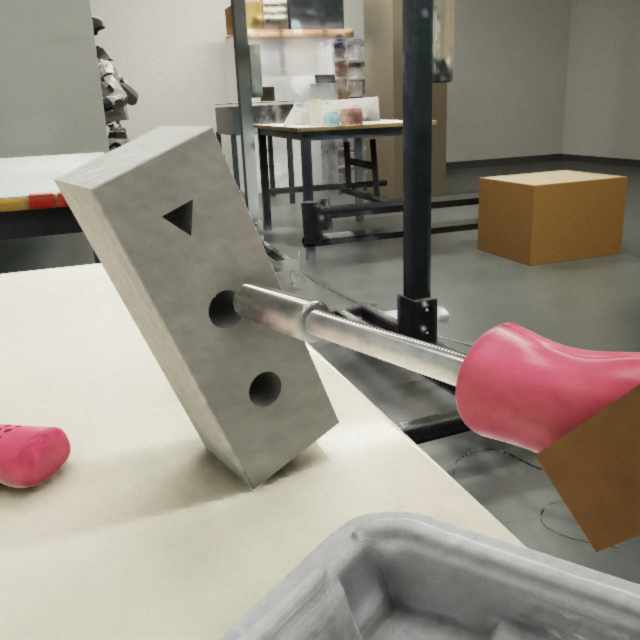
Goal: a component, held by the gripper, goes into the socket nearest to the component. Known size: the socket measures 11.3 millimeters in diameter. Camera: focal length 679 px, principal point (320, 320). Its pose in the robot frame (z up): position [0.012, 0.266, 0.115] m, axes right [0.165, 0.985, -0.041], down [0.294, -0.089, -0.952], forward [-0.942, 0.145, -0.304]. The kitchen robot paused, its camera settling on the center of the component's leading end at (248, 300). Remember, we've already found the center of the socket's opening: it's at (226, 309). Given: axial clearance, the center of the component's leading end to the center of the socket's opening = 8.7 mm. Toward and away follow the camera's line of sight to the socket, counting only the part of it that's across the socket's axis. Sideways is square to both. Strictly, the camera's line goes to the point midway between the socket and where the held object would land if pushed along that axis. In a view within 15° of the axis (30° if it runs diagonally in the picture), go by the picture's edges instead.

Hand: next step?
Tilt the component's tail end 2 degrees toward the bottom of the picture, pivoting on its leading end. Shift the component 4.9 mm toward the bottom of the picture. Then guide it straight in.
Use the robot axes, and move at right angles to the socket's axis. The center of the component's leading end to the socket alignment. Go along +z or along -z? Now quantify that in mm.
4.0 mm -z
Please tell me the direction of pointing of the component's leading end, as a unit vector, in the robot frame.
[-0.91, -0.41, -0.05]
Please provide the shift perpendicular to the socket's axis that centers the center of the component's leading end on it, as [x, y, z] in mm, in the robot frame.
[1.2, -2.5, -4.0]
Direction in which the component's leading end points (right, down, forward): [-0.55, -0.18, 0.81]
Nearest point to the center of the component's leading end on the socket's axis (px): (241, 316)
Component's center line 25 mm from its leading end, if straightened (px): (297, 321)
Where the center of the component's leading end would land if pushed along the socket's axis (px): (234, 294)
